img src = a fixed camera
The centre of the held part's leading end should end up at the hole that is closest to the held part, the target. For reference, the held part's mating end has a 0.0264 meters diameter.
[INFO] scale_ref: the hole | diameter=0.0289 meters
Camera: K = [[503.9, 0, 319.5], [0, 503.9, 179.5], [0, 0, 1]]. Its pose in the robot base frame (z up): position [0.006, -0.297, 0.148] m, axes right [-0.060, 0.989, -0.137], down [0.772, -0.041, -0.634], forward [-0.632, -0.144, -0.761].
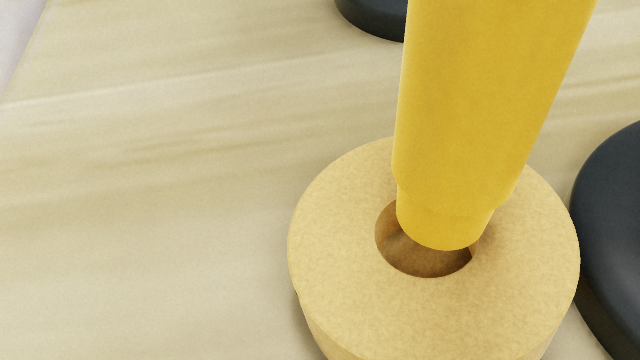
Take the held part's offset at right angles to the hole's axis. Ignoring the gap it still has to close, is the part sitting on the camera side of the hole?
No
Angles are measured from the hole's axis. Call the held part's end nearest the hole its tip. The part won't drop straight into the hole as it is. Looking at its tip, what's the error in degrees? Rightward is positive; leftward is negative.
-6.6°
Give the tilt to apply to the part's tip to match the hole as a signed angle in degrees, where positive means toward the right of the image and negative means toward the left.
+6.6°
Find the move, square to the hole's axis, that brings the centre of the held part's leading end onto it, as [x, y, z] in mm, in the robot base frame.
[2.4, -3.9, 0.0]
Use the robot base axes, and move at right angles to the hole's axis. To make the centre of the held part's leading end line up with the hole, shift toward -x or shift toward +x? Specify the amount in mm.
+x, 2 mm
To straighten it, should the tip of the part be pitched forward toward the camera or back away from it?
The tip should be pitched back away from the camera.
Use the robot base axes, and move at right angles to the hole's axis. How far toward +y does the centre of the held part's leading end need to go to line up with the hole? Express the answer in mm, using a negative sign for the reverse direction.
-4
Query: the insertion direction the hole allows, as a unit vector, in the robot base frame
[0.00, 0.00, -1.00]
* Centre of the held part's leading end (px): (440, 215)
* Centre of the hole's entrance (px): (425, 232)
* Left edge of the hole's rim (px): (374, 228)
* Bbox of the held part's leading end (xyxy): [395, 182, 485, 252]
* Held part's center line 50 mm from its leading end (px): (480, 62)
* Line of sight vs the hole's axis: 33.6°
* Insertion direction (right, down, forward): [0.14, 0.63, 0.76]
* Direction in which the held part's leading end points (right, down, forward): [0.01, 0.67, 0.74]
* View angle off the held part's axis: 39.8°
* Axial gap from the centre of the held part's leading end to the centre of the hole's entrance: 5 mm
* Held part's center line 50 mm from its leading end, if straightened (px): (450, 70)
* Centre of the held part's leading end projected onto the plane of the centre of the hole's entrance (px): (439, 225)
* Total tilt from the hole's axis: 7.5°
